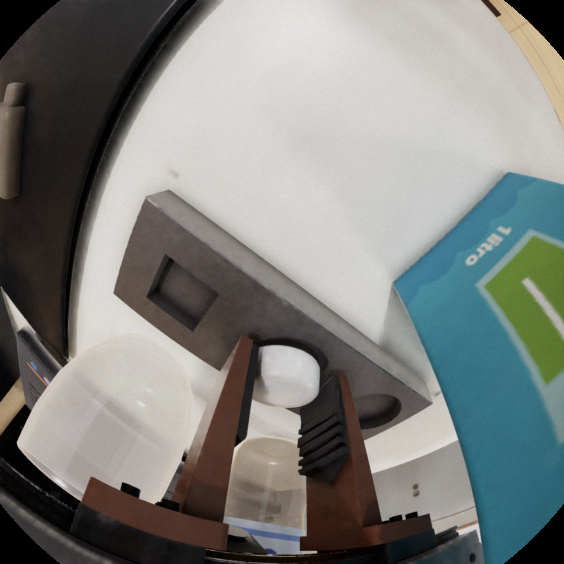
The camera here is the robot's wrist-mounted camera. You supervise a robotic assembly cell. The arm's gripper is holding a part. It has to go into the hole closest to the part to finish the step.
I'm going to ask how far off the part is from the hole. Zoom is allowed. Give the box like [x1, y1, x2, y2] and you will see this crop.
[180, 250, 340, 410]
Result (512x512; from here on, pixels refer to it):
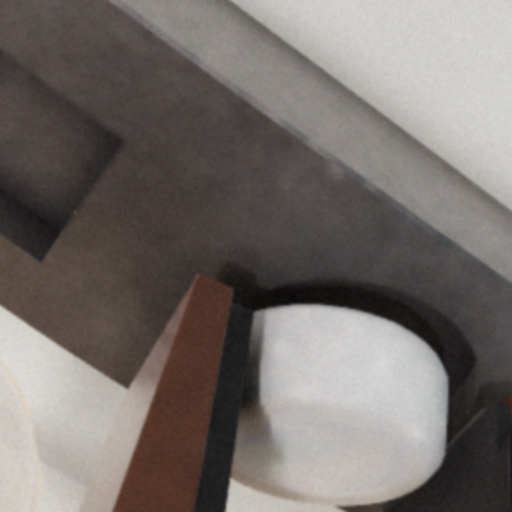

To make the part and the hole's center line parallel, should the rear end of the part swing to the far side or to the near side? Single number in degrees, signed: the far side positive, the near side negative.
-9

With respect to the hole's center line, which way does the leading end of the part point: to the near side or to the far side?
near side

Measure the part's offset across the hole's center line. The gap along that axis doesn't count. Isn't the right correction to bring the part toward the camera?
No

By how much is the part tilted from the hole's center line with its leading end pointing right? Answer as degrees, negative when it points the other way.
-2

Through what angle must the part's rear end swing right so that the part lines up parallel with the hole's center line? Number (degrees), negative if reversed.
-2

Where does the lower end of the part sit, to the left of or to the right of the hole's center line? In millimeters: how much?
3 mm left

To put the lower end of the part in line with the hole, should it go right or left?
right
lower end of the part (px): (325, 377)
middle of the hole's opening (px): (344, 380)
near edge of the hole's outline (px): (362, 281)
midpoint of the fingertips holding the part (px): (326, 414)
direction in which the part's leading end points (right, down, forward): [0.11, -0.60, 0.79]
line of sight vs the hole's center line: 48°
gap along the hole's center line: 4 mm
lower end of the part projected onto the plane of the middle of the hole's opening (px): (329, 356)
